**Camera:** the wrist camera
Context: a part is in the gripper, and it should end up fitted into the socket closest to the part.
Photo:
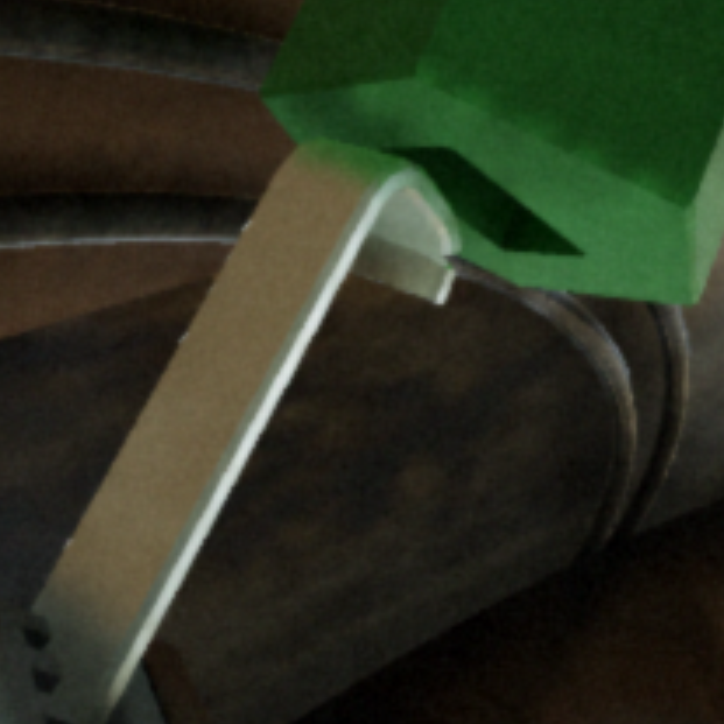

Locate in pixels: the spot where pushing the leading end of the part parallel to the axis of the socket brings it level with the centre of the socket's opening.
(401, 166)
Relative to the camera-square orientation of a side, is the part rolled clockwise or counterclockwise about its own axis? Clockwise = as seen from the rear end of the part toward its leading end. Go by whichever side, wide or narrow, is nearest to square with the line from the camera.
counterclockwise
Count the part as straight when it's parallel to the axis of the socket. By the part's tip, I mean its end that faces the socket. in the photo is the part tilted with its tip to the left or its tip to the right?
right
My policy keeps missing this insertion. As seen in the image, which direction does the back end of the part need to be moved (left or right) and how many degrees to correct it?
Right, 3 degrees
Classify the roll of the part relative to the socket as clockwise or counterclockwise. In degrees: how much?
clockwise, 21 degrees
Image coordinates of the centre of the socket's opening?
(478, 203)
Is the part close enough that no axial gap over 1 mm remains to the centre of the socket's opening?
yes
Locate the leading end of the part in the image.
(396, 177)
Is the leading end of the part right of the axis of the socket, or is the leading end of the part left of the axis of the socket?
left
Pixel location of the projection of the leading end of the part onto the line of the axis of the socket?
(473, 215)
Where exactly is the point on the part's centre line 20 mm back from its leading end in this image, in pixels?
(266, 421)
